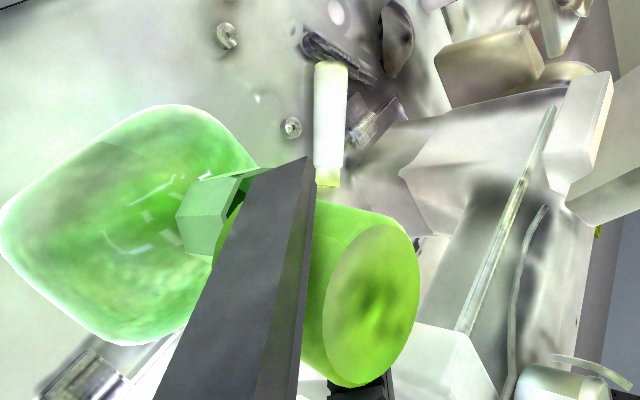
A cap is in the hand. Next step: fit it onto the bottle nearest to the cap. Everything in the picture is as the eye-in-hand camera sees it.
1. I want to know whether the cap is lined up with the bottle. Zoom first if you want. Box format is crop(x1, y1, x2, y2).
crop(130, 90, 430, 390)
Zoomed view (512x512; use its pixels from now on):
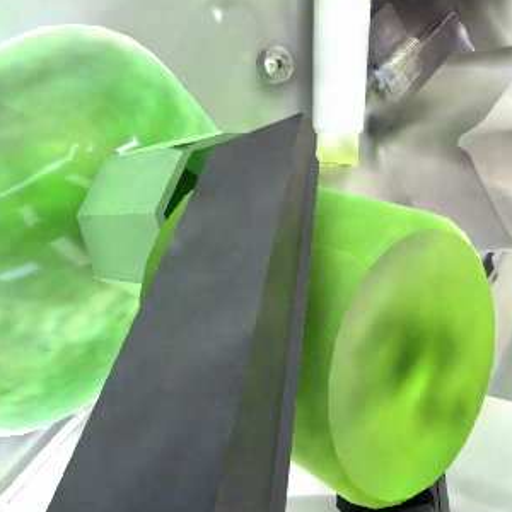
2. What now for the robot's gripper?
Swing the cap's rear end 6° toward the top of the picture and 2° to the near side, pivoting on its leading end. Shift the cap 10.3 mm toward the top of the picture and 3.4 mm to the far side. Then guide it straight on.
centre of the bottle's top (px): [241, 219]
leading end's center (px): [247, 286]
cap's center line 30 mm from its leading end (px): [406, 334]
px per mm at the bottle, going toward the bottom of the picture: 6.1
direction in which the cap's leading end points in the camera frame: [-0.70, -0.07, 0.71]
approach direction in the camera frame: [-0.68, 0.04, 0.73]
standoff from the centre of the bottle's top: 7.4 mm
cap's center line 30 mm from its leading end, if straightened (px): [402, 306]
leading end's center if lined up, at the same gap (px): [269, 219]
